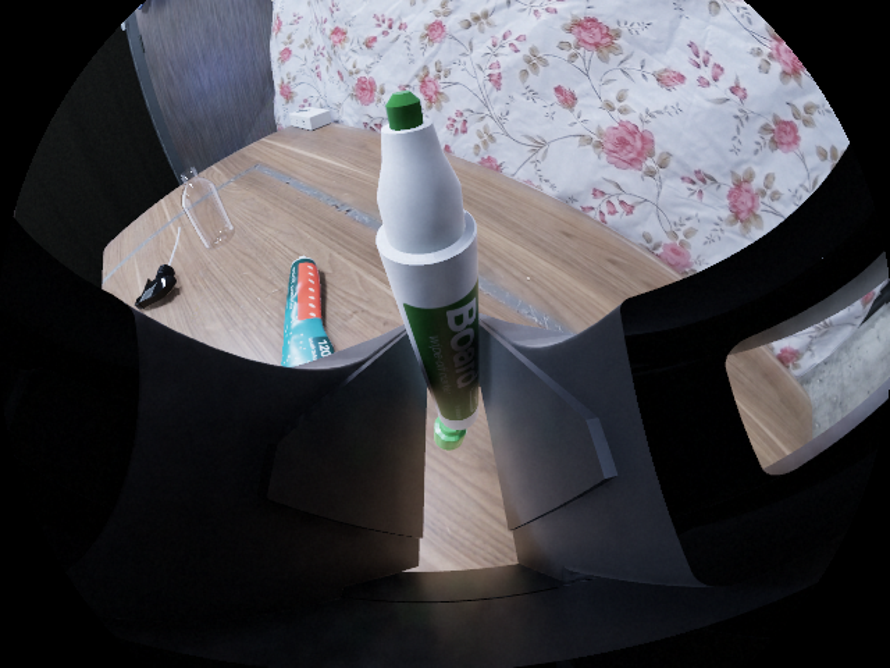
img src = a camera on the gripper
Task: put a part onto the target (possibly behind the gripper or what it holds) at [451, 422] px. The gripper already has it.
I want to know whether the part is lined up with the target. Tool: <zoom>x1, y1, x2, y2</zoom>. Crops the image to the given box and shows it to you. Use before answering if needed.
<zoom>410, 340, 550, 480</zoom>
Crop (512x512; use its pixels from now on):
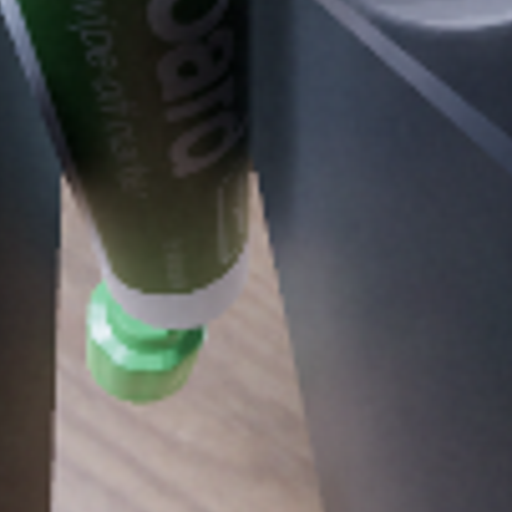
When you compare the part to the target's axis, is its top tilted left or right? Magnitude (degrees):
8 deg left
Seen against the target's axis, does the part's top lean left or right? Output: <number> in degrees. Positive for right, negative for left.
-8
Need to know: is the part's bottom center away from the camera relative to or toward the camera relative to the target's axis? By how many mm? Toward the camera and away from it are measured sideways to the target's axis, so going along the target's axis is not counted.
1 mm toward
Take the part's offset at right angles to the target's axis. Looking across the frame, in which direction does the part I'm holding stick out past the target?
To the right.
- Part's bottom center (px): [176, 261]
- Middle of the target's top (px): [150, 301]
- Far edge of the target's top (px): [158, 264]
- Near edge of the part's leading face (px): [162, 330]
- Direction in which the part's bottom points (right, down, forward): [0.10, 0.55, 0.83]
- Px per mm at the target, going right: 7.5
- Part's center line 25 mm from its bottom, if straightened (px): [195, 178]
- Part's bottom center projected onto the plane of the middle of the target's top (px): [165, 310]
